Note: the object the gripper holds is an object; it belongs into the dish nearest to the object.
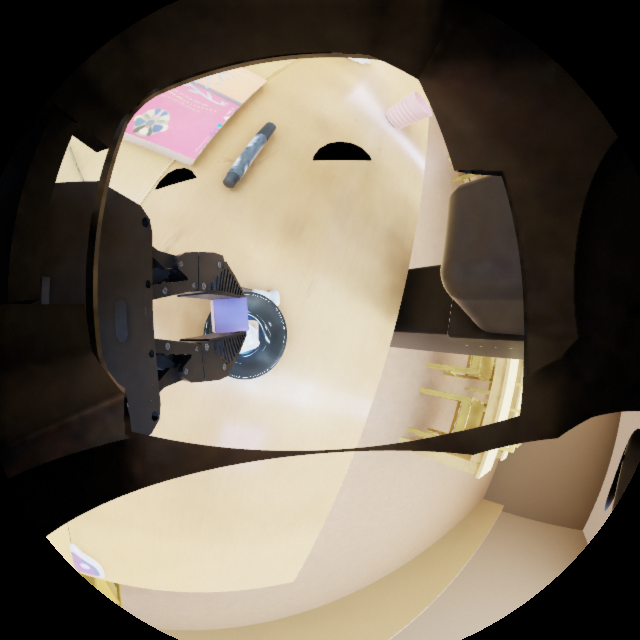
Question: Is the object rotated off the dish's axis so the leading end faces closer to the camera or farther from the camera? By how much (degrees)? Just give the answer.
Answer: 4.4° farther
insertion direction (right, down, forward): [-0.58, -0.01, 0.82]

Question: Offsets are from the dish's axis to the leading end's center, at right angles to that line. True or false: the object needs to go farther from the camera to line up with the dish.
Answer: True

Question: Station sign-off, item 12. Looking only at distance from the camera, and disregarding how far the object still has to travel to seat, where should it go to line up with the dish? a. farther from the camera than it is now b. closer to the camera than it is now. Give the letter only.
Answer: a
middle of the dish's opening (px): (248, 336)
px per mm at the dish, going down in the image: 0.9

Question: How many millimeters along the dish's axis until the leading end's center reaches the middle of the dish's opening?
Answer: Can't tell exactly at this size: probably 0 to 25 mm. A closer look would help.
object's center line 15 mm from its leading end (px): (228, 315)
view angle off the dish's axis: 18.6°
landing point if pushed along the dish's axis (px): (221, 315)
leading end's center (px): (226, 315)
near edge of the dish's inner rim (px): (208, 331)
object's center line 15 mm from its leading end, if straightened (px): (230, 315)
